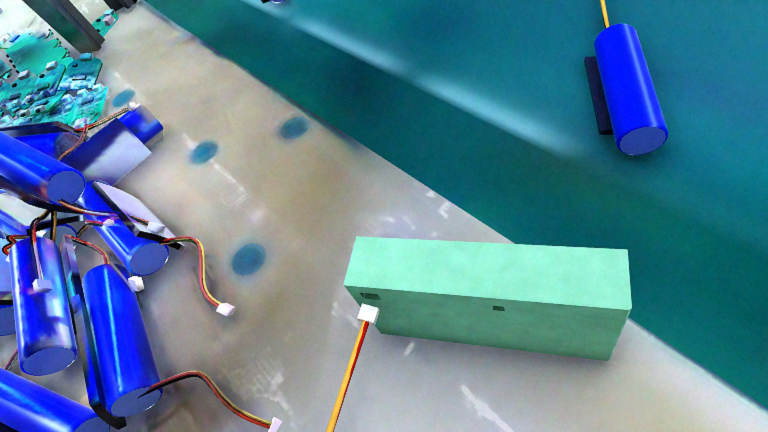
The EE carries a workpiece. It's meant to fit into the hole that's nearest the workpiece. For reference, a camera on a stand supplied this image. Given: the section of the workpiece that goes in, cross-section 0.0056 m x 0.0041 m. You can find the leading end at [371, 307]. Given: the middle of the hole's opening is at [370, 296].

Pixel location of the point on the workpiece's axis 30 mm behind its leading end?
[337, 400]

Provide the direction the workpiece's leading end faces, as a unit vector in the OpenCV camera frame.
[0.31, -0.81, 0.49]

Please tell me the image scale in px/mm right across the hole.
3.1

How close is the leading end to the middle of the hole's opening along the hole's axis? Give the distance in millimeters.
2 mm

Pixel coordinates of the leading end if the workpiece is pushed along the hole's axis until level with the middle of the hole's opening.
[372, 300]

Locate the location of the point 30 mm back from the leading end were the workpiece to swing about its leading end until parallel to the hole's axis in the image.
[348, 403]

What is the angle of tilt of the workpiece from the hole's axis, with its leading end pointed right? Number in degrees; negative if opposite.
6

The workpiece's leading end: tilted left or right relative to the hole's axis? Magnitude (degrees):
Right, 6 degrees

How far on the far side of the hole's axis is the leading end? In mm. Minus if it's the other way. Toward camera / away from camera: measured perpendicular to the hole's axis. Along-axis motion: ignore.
3

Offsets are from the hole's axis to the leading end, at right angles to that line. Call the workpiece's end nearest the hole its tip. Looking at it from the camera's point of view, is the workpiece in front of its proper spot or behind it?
behind

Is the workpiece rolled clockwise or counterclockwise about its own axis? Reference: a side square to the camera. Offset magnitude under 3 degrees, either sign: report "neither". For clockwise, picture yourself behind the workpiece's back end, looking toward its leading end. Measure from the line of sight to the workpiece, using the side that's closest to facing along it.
Counterclockwise

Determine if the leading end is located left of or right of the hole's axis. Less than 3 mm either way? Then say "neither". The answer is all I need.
neither

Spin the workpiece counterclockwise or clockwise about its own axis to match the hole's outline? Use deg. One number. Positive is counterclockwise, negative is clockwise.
10

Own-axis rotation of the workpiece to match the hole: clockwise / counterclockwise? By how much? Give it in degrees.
Counterclockwise, 10 degrees
